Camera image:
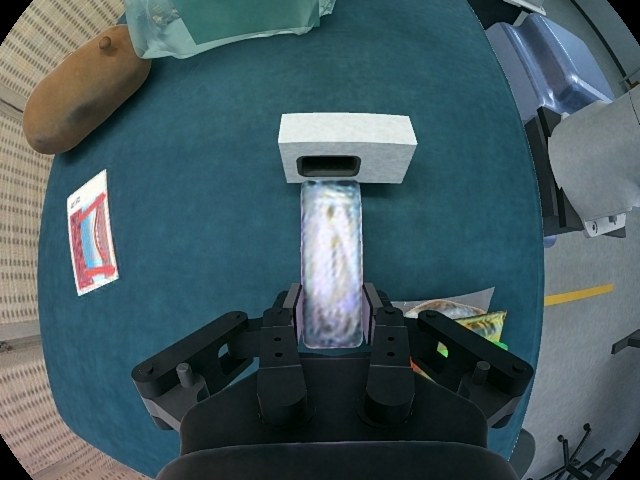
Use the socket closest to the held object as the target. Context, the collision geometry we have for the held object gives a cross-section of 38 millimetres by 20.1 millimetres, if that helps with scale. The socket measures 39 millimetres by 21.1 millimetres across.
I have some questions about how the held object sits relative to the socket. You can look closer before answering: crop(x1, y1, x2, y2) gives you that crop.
crop(150, 110, 450, 410)
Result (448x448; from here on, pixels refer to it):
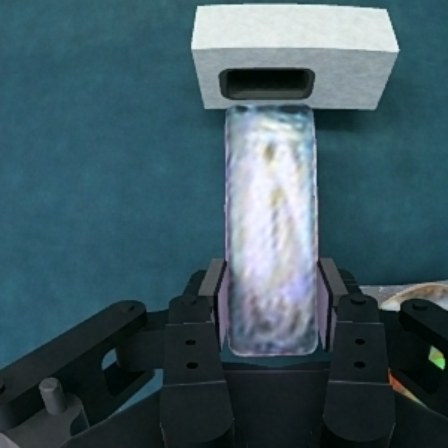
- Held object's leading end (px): (268, 109)
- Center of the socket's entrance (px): (266, 84)
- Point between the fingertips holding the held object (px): (271, 286)
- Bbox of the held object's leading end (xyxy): [227, 100, 309, 118]
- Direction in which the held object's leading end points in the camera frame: [-0.01, -0.98, 0.22]

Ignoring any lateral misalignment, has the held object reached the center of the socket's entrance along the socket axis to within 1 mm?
No
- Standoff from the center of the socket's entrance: 14.7 mm
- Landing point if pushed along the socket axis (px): (268, 84)

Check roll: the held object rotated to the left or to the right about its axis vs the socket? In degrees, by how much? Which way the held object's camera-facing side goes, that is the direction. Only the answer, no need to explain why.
Left, 2 deg

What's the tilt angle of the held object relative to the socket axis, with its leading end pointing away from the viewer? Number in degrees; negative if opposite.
-10

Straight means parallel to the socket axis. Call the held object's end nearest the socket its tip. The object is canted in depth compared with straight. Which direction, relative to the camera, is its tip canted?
Toward the camera

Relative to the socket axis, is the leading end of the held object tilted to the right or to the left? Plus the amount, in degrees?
0 deg
